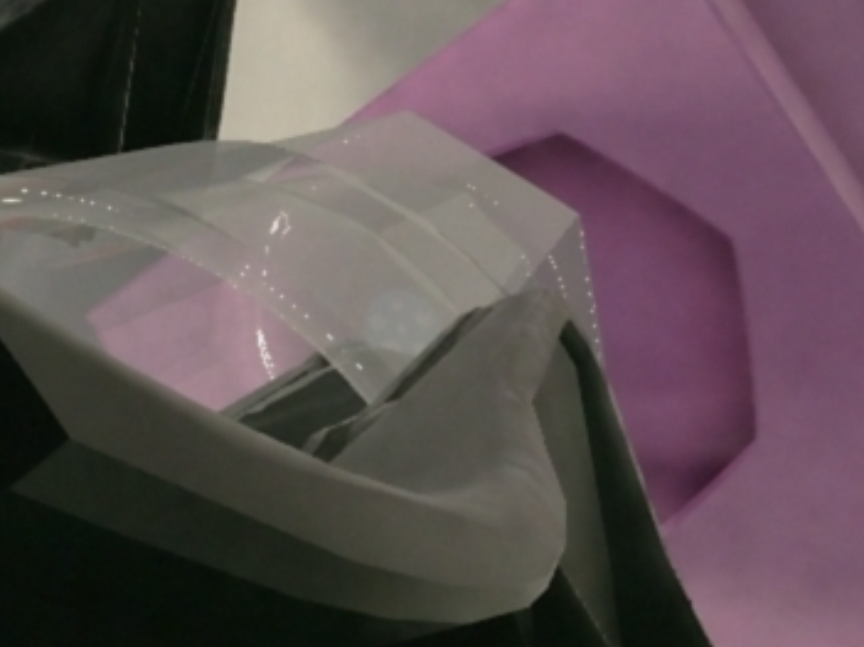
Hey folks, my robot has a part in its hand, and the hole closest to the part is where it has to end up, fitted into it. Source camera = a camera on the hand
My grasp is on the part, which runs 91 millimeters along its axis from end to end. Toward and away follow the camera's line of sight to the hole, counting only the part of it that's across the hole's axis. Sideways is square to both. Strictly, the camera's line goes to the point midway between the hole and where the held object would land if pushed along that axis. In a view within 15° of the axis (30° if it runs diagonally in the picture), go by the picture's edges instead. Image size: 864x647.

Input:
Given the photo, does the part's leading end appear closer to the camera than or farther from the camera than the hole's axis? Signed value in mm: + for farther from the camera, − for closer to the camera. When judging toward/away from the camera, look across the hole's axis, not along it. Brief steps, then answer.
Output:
Leading end at [405, 325], hole at [535, 360]
Gap along the axis ≈ 6.1 mm
Pushed straight in, it lands at [420, 319]
Its miss has a component of 84.2 px farther from the camera
Scale that way ≈ 5.98 px/mm
Offset = 84.2 / 5.98 = 14.1 mm
So: +14.1
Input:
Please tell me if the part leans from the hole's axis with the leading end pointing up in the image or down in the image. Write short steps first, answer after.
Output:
Leading end at [405, 325]
20 mm back along its center line: [356, 370]
If it were straight, that would be at [349, 349]
The difference has a component of 21.9 px down in the image
At about 7.19 px/mm, that's 21.9 / 7.19 = 3.0 mm
Its tail end leans asin(3.0 / 20) = 9° that way, so its leading end points up in the image
So: Up
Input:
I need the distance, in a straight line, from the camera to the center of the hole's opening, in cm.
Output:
20.7 cm
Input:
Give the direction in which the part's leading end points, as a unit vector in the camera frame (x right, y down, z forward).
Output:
[0.28, -0.28, 0.92]
